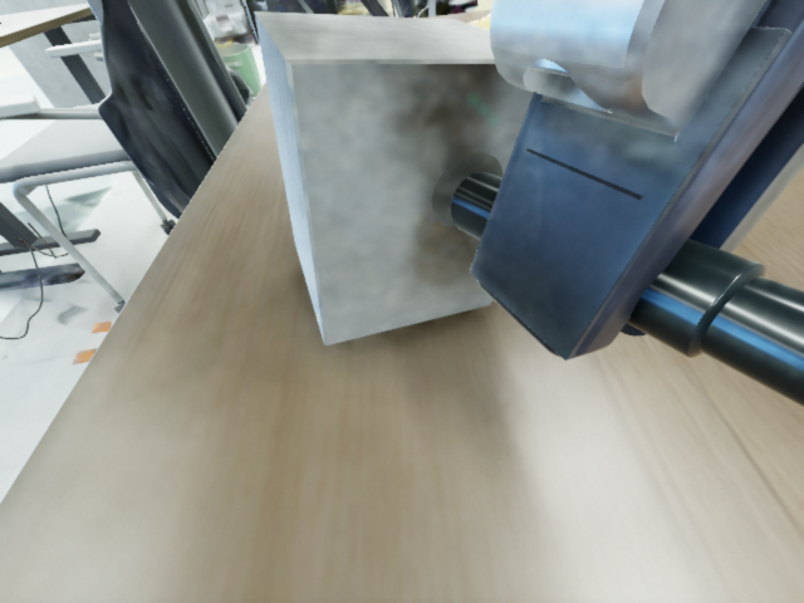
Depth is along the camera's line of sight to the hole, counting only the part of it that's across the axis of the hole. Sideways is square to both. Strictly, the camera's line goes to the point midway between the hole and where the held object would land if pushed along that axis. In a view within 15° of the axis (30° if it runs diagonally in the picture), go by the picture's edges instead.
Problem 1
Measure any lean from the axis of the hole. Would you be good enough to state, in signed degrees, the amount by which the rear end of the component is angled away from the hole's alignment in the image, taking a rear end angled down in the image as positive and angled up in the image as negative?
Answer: -13°

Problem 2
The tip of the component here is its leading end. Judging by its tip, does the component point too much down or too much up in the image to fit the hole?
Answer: down

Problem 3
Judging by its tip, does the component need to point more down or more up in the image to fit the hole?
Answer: up
